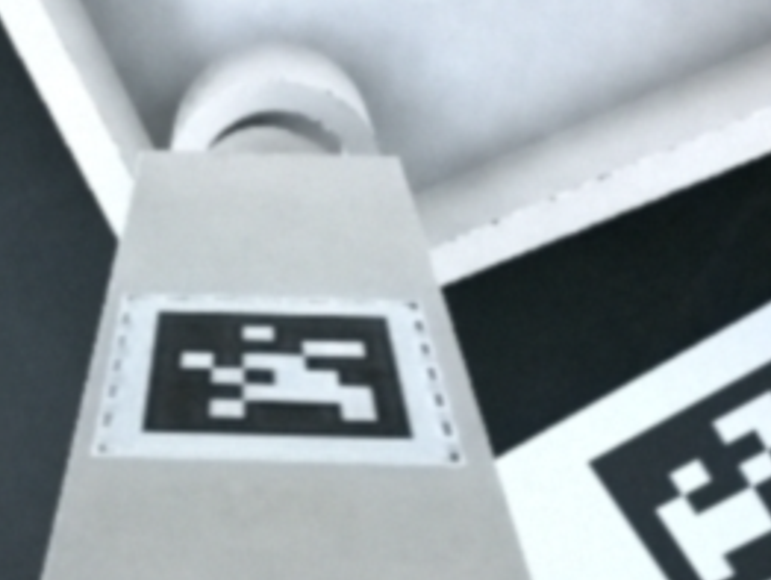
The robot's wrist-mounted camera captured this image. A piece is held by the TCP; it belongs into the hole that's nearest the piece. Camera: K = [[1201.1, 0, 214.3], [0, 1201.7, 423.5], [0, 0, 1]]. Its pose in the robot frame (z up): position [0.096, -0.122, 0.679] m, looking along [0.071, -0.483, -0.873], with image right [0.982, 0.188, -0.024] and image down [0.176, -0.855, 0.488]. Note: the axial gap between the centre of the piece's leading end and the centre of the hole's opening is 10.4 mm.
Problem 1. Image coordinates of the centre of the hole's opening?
[274, 192]
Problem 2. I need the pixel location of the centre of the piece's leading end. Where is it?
[262, 194]
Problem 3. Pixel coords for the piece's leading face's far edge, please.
[265, 260]
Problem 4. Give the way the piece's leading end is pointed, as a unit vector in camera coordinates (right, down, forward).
[0.02, -0.53, 0.85]
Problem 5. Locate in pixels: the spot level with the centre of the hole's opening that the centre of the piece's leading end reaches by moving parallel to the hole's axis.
[261, 171]
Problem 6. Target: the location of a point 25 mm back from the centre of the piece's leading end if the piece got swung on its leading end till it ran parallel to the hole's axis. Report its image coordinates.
[264, 260]
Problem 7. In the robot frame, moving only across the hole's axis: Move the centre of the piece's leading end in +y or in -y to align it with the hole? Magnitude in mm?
-y, 2.7 mm
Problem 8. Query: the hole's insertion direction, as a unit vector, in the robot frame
[0.00, 0.00, -1.00]
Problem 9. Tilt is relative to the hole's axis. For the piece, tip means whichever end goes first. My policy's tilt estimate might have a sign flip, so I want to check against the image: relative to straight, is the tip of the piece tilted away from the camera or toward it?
The tip is tilted toward the camera.
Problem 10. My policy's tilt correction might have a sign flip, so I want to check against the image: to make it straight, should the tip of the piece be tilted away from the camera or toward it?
The tip should be tilted away from the camera.
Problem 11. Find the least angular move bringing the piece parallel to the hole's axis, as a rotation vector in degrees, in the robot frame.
[-2, 0, 0]
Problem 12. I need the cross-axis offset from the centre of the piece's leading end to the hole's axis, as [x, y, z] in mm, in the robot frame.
[2.6, -2.7, 0.0]
